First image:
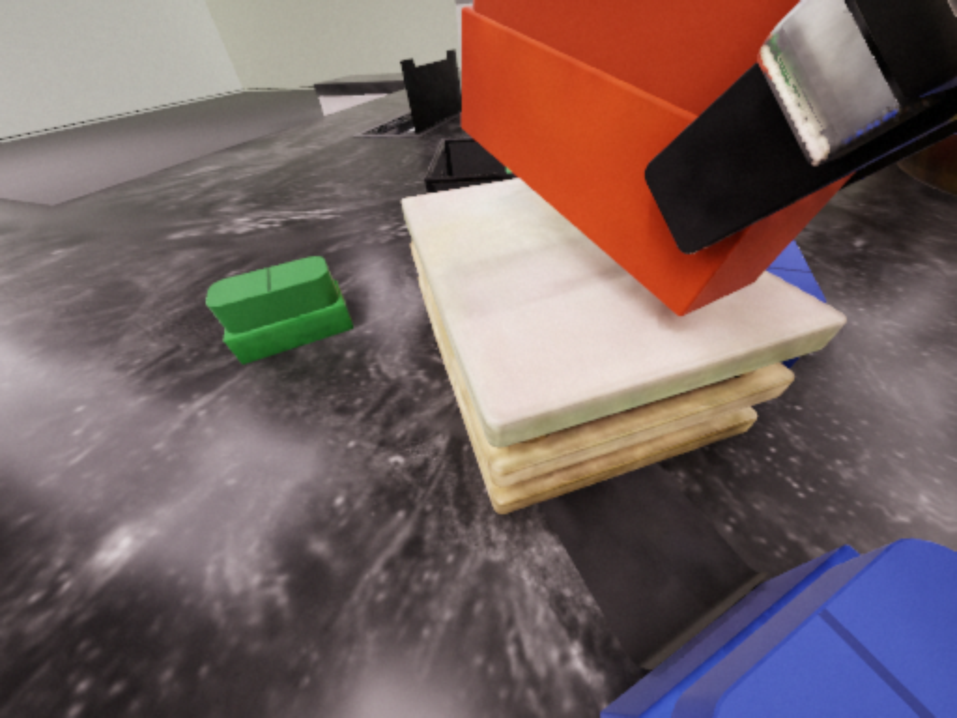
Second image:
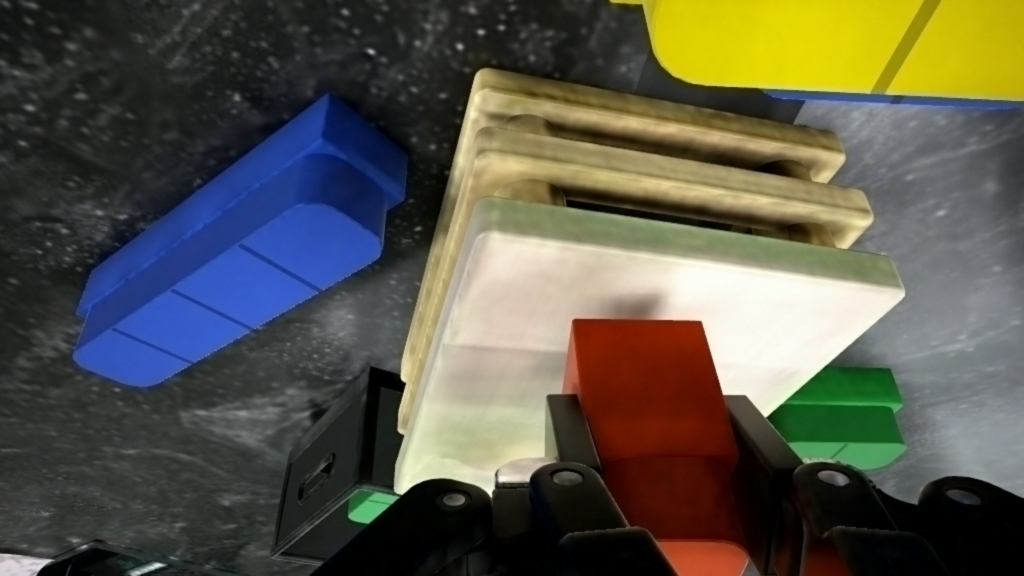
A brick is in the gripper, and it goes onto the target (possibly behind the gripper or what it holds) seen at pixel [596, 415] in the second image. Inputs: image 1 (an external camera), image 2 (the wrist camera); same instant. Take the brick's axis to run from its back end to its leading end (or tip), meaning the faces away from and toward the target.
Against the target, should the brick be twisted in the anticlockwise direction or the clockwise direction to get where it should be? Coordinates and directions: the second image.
clockwise

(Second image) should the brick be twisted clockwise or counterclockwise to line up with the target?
clockwise
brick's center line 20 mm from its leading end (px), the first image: (593, 126)
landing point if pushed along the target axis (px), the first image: (568, 245)
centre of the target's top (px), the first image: (554, 238)
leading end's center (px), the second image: (603, 471)

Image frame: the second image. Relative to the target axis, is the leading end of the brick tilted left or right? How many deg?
1.1 deg left

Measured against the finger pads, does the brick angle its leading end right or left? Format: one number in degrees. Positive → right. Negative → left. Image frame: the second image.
-0.6

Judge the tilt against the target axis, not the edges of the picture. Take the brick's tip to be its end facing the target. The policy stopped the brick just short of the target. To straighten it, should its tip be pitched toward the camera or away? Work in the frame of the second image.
Its tip should be pitched toward the camera.
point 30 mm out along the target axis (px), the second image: (606, 508)
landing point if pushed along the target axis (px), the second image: (596, 403)
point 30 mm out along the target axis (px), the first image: (562, 159)
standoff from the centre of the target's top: 2.17 cm

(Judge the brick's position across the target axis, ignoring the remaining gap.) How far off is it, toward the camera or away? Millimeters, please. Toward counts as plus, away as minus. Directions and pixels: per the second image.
+7.9 mm

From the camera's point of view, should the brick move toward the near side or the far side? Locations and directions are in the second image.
Toward the far side.
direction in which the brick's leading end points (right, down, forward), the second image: [-0.02, -0.68, 0.73]
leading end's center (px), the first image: (576, 188)
